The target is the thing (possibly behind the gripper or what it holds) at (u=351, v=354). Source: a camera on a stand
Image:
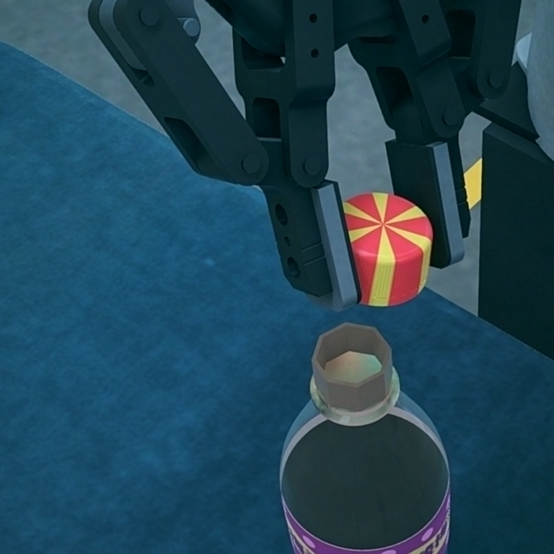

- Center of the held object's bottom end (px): (374, 268)
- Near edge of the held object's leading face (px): (379, 306)
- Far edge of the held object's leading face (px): (369, 231)
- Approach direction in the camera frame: [0.10, 0.62, 0.78]
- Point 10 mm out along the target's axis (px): (349, 336)
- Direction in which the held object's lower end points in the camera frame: [-0.09, 0.70, 0.71]
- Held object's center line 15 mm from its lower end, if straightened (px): (372, 235)
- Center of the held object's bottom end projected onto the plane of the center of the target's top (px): (380, 355)
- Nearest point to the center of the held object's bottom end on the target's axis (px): (342, 266)

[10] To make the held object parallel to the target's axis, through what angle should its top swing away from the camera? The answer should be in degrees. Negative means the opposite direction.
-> -5.4

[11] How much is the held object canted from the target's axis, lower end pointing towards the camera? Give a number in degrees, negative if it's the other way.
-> 5.4

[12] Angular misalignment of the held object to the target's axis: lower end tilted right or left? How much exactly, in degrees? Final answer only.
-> Left, 11.1°

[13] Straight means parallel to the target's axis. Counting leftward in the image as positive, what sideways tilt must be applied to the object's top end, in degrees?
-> 11.1°

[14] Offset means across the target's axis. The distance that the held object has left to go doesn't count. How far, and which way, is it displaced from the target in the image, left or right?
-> 9.5 mm right

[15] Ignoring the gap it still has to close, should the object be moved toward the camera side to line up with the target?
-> No

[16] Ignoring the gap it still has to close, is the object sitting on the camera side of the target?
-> Yes
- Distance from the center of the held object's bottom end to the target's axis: 9.7 mm
